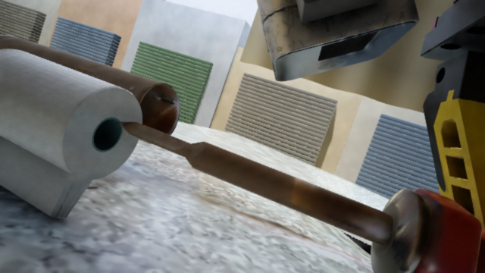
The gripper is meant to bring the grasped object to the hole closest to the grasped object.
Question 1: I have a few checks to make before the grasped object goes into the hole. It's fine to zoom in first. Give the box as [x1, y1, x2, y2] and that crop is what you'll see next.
[80, 40, 220, 180]
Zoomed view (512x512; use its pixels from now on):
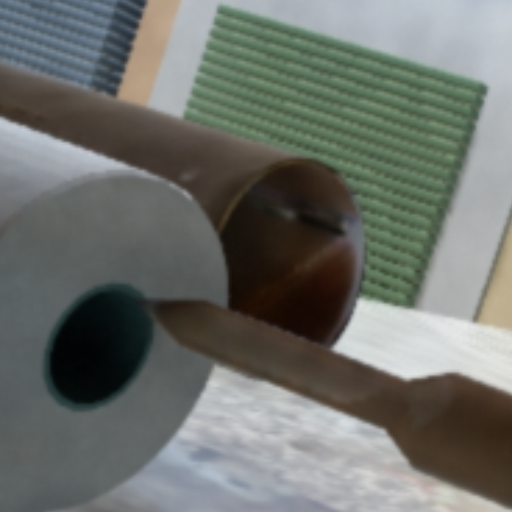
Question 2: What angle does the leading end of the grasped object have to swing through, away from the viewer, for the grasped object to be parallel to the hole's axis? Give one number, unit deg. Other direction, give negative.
10
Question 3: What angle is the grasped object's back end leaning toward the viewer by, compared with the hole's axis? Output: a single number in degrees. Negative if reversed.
-10
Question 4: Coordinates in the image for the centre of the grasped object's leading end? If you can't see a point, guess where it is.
(130, 298)
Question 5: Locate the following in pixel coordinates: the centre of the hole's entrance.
(101, 347)
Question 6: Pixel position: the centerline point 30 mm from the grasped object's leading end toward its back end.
(416, 413)
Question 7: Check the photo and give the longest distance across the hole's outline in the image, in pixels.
124 px
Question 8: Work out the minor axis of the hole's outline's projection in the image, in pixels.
87 px
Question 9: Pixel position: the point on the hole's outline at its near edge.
(58, 330)
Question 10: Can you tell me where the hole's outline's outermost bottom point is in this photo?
(72, 403)
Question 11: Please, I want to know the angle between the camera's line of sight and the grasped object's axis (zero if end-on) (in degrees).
59°
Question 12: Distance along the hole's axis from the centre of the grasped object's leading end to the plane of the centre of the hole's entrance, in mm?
1.3 mm
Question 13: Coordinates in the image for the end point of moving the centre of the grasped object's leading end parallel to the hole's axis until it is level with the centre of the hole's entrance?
(120, 294)
